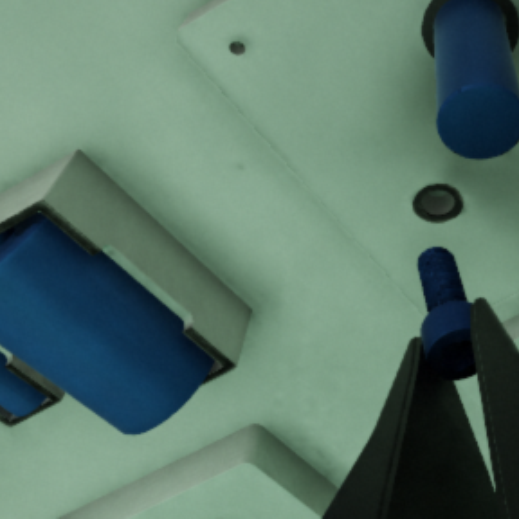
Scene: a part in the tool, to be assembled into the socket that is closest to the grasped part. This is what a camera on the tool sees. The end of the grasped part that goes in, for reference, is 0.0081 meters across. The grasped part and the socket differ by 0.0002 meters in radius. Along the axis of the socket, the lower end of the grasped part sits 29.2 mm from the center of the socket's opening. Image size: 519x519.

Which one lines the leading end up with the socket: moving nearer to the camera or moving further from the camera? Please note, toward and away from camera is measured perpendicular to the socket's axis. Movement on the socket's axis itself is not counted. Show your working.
Leading end at [435, 261], socket at [438, 203]
Gap along the axis ≈ 29.2 mm
Pushed straight in, it lands at [434, 181]
Its miss has a component of 22.3 px nearer to the camera
Scale that way ≈ 3.17 px/mm
Offset = 22.3 / 3.17 = 7.0 mm
Answer: further

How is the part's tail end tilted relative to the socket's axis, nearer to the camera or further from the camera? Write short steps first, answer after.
Leading end at [435, 261]
20 mm back along its center line: [452, 325]
If it were straight, that would be at [437, 332]
The difference has a component of 5.3 px nearer to the camera
At about 3.7 px/mm, that's 5.3 / 3.7 = 1.4 mm
Its tail end leans asin(1.4 / 20) = 4° that way, so its leading end points further from the camera
Answer: nearer

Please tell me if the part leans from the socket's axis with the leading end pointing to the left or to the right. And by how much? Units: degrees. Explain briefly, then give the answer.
Leading end at [435, 261]
20 mm back along its center line: [452, 325]
If it were straight, that would be at [437, 332]
The difference has a component of 15.3 px to the right
At about 5.19 px/mm, that's 15.3 / 5.19 = 2.9 mm
Its tail end leans asin(2.9 / 20) = 8° that way, so its leading end points to the left
Answer: left, 8°

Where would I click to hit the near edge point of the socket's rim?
[437, 190]

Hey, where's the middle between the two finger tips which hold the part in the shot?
[465, 341]

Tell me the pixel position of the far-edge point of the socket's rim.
[438, 217]

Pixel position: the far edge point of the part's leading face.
[436, 276]
